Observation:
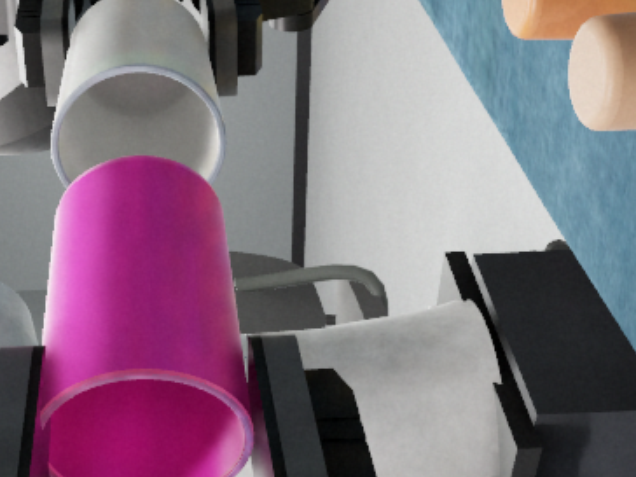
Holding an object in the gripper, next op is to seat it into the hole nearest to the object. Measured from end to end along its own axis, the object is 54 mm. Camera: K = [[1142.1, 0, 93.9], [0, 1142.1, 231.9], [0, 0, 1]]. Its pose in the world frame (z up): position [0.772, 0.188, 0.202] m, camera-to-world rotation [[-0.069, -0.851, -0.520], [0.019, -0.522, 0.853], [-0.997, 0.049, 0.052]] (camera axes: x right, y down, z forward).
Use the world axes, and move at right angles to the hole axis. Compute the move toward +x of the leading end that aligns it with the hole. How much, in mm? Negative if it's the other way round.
-4
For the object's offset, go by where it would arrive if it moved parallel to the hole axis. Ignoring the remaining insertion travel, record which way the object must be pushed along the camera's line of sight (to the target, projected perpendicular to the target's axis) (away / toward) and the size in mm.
Away, 4 mm
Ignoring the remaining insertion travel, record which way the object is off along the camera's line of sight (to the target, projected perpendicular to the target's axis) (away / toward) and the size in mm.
Toward, 4 mm
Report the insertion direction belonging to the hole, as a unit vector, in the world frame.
[0.00, 1.00, 0.01]
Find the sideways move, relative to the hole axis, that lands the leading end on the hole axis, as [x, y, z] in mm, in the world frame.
[-3.7, 0.0, -0.4]
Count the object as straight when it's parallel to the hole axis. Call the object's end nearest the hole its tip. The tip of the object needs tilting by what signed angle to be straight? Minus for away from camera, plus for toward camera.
-11.4°
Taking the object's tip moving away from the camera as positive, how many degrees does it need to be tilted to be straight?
11.4°
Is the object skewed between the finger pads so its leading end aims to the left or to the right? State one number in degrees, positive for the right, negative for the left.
-0.2
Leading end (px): (138, 209)
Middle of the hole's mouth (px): (138, 147)
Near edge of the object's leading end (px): (136, 149)
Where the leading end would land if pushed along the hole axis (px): (135, 131)
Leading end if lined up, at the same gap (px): (142, 226)
